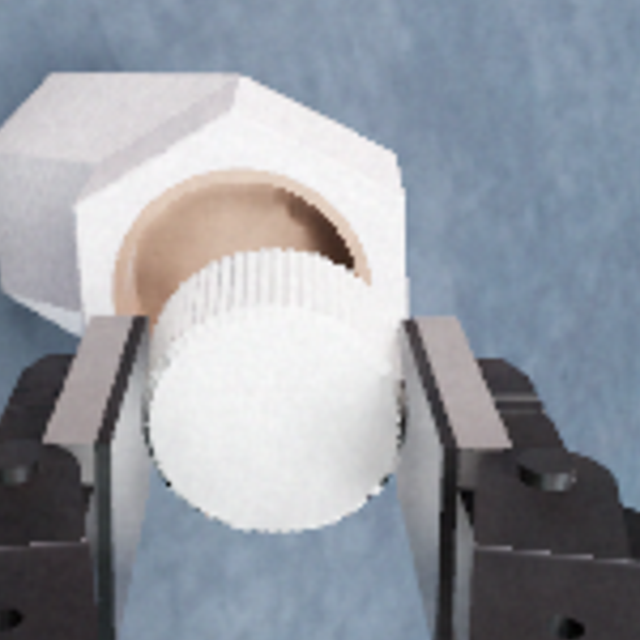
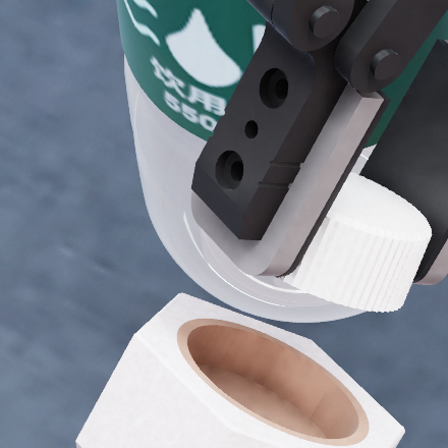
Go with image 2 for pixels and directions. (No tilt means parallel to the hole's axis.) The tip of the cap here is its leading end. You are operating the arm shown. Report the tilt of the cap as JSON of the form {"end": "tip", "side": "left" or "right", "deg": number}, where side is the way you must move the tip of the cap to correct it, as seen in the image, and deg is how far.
{"end": "tip", "side": "left", "deg": 6.4}
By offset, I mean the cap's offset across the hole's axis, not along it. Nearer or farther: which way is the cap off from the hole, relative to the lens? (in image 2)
Nearer
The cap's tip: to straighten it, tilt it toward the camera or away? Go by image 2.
Away, by 3.7°.
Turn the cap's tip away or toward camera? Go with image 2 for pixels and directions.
away
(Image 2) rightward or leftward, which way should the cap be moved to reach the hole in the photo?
rightward
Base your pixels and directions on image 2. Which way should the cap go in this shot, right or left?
It should go right.
